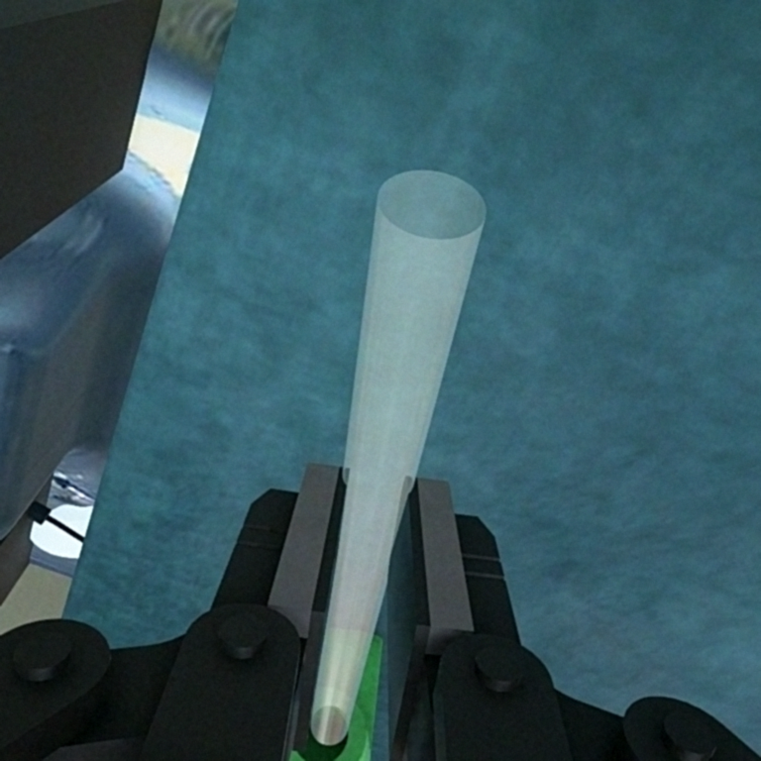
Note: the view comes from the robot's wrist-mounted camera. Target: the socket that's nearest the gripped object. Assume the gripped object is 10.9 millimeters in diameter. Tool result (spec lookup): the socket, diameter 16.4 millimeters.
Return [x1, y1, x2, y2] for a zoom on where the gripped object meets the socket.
[260, 621, 400, 761]
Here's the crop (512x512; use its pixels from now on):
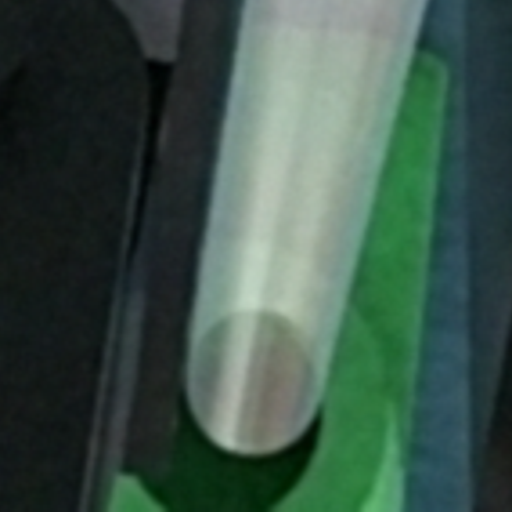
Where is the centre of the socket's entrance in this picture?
(221, 413)
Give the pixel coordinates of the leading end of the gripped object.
(254, 380)
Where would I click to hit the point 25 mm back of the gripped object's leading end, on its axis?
(273, 287)
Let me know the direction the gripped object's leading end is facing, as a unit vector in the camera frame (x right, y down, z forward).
[-0.11, 0.63, 0.77]
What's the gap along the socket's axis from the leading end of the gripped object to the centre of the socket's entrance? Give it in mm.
Can't tell exactly when looking along the axis: roughly 0 to 24 mm. A side view would settle it.
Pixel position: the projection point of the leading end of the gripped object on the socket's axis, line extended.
(217, 401)
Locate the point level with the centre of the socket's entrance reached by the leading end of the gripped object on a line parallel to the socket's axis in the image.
(258, 392)
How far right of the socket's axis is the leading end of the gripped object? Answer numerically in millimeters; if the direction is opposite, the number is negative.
+3
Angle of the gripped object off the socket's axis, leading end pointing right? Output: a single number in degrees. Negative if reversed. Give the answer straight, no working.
-7
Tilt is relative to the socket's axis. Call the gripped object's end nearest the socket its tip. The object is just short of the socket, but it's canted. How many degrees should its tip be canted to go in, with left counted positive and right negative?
-7°
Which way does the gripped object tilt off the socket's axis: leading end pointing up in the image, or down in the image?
down
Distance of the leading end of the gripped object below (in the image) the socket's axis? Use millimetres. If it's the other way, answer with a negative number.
-2
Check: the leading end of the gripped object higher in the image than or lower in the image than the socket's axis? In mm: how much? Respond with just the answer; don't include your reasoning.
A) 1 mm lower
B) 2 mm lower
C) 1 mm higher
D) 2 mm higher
D
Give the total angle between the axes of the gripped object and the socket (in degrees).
8
